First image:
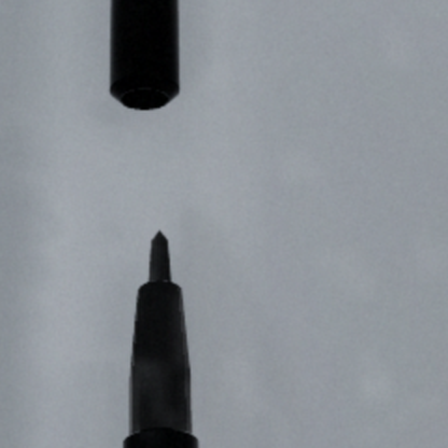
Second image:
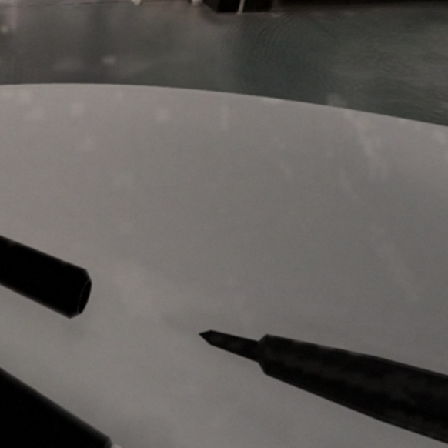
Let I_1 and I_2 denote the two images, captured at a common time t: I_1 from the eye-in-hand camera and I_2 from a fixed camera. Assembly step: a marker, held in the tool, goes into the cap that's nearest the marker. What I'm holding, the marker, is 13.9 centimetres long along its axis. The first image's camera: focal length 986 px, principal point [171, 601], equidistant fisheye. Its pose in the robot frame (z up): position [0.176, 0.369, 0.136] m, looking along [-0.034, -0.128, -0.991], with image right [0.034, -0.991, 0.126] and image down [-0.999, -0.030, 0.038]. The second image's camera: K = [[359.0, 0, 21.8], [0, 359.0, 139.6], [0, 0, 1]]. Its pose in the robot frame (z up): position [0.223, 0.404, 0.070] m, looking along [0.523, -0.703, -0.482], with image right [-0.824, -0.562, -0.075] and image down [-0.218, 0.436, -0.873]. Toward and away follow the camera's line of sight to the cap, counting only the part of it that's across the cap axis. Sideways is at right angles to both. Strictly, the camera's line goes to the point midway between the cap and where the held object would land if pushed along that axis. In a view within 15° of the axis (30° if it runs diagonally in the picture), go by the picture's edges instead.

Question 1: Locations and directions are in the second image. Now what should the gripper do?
Swing the marker's tail end 7° toward the bottom of the picture and 12° to the far side, pivoting on its leading end. Shift the marker 2.0 mm toward the bottom of the picture. Then push it straight in.
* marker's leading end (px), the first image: [159, 229]
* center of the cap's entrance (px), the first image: [144, 99]
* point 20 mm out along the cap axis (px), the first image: [144, 225]
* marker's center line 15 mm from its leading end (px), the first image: [160, 324]
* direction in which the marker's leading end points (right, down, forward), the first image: [-0.01, -0.98, 0.20]
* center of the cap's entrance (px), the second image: [84, 296]
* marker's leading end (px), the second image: [198, 333]
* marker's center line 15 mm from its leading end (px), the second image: [305, 365]
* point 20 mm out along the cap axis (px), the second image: [190, 343]
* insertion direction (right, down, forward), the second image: [-0.85, -0.20, 0.49]
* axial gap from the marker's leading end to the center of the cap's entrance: 20.8 mm
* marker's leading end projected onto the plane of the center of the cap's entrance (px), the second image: [88, 286]
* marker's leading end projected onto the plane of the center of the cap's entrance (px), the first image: [158, 97]
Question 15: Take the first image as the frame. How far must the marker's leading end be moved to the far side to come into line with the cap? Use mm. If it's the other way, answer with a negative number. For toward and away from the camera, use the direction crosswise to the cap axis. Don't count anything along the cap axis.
0.6
